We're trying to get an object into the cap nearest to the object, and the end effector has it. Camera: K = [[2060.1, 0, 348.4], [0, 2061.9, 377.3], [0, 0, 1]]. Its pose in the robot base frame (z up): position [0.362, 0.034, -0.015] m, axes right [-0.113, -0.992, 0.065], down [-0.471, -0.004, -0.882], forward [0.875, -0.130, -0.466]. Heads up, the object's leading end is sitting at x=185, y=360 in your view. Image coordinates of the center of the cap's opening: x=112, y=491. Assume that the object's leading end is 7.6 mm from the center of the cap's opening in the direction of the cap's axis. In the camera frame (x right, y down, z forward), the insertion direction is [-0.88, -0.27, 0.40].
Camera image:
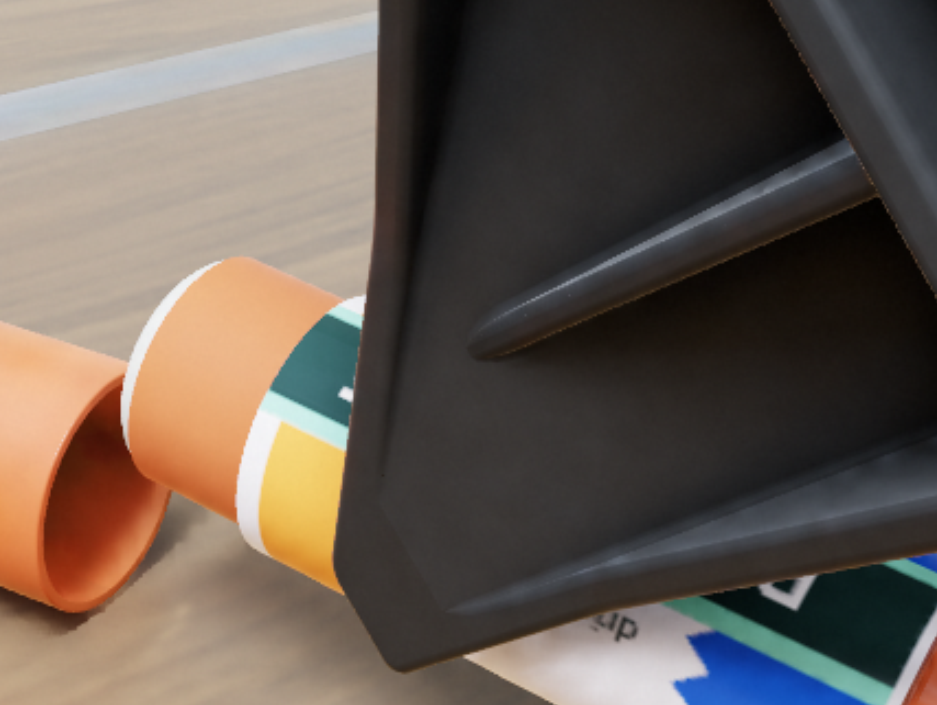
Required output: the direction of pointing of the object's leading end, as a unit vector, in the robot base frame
[0.64, 0.76, 0.09]

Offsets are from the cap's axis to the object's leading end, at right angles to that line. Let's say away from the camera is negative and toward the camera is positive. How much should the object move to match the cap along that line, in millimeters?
-8 mm

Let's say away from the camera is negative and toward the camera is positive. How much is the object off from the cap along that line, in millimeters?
+8 mm

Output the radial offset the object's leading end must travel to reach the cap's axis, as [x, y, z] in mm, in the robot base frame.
[-1.4, 1.0, -17.3]

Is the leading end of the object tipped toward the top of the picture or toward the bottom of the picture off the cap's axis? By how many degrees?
Up, 7.0°

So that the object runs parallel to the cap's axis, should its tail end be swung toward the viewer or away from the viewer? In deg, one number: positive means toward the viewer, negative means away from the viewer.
-1.1

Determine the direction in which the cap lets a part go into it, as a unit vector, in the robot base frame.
[0.57, 0.82, 0.00]

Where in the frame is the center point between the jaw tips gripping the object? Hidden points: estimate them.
x=439, y=548

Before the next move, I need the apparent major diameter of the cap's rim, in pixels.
234 px

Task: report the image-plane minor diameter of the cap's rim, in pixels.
112 px

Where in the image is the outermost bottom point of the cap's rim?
x=74, y=603

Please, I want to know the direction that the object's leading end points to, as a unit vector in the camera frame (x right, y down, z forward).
[-0.82, -0.38, 0.42]

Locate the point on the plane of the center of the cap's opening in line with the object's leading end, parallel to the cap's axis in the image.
x=123, y=341

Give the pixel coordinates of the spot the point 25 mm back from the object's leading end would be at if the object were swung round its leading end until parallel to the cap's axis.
x=402, y=430

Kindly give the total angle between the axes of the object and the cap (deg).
7.0°
